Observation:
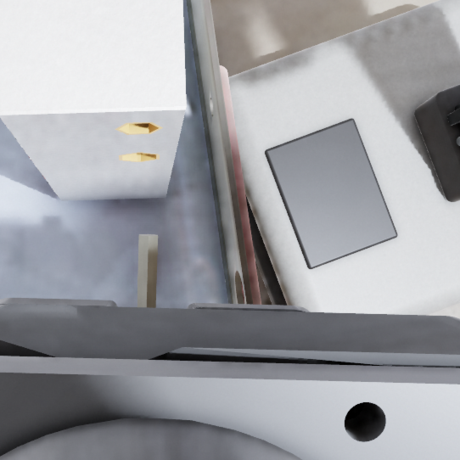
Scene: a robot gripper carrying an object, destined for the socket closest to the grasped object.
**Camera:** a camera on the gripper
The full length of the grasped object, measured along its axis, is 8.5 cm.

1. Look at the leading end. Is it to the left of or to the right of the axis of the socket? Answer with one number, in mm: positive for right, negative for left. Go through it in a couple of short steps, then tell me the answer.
Leading end at (148, 234), socket at (139, 157)
Gap along the axis ≈ 18.8 mm
Pushed straight in, it lands at (146, 158)
Its miss has a component of 6.7 px right
Scale that way ≈ 4.08 px/mm
Offset = 6.7 / 4.08 = 1.6 mm
Answer: +1.6
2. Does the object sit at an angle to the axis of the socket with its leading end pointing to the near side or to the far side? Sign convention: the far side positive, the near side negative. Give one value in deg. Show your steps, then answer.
If it were straight, the object would be seen about 83° from end-on
It's seen about 95° from end-on
Its tail end leans 95 - 83 = 12° to the far side, so its leading end points to the near side
Answer: -12
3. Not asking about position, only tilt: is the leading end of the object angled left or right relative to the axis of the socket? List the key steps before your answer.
Leading end at (148, 234)
10 mm back along its center line: (146, 275)
If it were straight, that would be at (149, 275)
The difference has a component of 3.0 px left
At about 4.04 px/mm, that's 3.0 / 4.04 = 0.7 mm
Its tail end leans asin(0.7 / 10) = 4° that way, so its leading end points right
Answer: Right
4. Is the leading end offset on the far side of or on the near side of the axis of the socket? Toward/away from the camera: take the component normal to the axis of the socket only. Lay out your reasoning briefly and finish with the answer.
Leading end at (148, 234), socket at (139, 157)
Gap along the axis ≈ 18.8 mm
Pushed straight in, it lands at (146, 158)
Its miss has a component of 1.7 px to the far side
Scale that way ≈ 0.98 px/mm
Offset = 1.7 / 0.98 = 1.7 mm
Answer: Far side
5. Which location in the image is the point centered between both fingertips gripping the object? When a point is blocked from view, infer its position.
(144, 381)
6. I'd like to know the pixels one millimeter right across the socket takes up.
4.1
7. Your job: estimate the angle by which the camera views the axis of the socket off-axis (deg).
76
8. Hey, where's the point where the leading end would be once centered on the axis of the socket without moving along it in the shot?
(141, 234)
